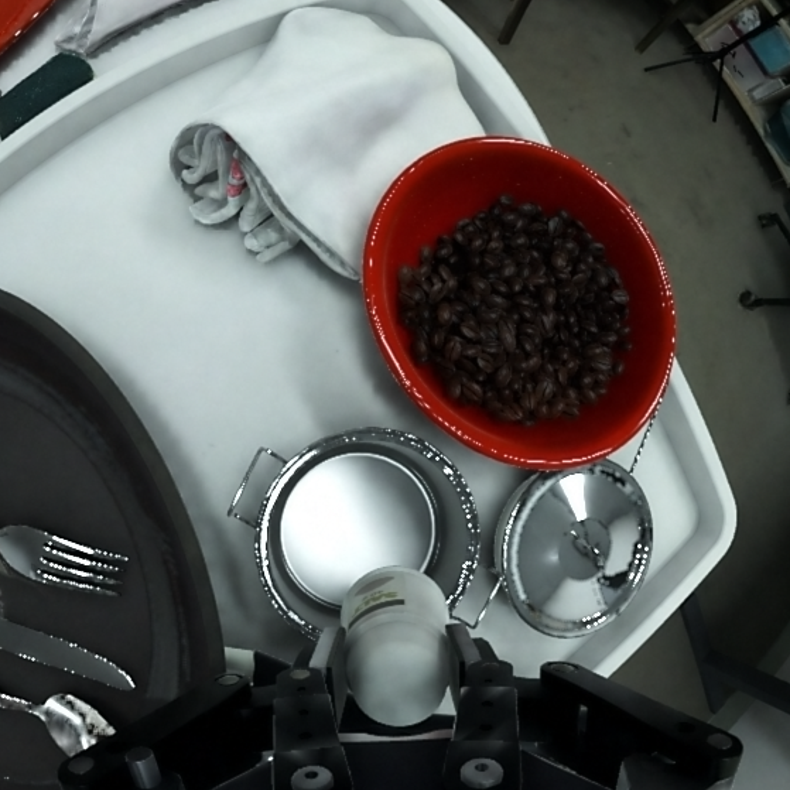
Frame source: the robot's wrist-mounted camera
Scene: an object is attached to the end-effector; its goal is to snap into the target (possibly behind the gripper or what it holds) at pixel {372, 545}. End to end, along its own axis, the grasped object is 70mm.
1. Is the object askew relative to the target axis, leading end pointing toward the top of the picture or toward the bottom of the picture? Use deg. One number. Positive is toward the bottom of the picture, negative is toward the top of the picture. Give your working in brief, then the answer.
Leading end at (394, 617)
50 mm back along its center line: (398, 664)
If it were straight, that would be at (430, 664)
The difference has a component of 1.9 px toward the top of the picture
At about 2.67 px/mm, that's 1.9 / 2.67 = 0.7 mm
Its rear end leans asin(0.7 / 50) = 1° that way, so its leading end points toward the bottom of the picture
=> 1
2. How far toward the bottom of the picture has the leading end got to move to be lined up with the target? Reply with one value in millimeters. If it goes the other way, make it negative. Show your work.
Leading end at (394, 617), target at (372, 545)
Gap along the axis ≈ 6.6 mm
Pushed straight in, it lands at (391, 612)
Its miss has a component of 68.8 px toward the bottom of the picture
Scale that way ≈ 2.23 px/mm
Offset = 68.8 / 2.23 = 30.9 mm
=> -30.9
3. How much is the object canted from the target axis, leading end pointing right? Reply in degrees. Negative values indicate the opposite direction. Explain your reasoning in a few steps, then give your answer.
Leading end at (394, 617)
50 mm back along its center line: (398, 664)
If it were straight, that would be at (430, 664)
The difference has a component of 31.6 px left
At about 2.91 px/mm, that's 31.6 / 2.91 = 10.9 mm
Its rear end leans asin(10.9 / 50) = 13° that way, so its leading end points right
=> 13
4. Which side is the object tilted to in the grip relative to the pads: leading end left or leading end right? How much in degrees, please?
Left, 1 deg
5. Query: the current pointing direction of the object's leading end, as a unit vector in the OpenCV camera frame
[-0.08, -0.09, 0.99]
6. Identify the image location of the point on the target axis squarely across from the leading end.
(375, 548)
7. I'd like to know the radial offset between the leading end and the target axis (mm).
31.9 mm
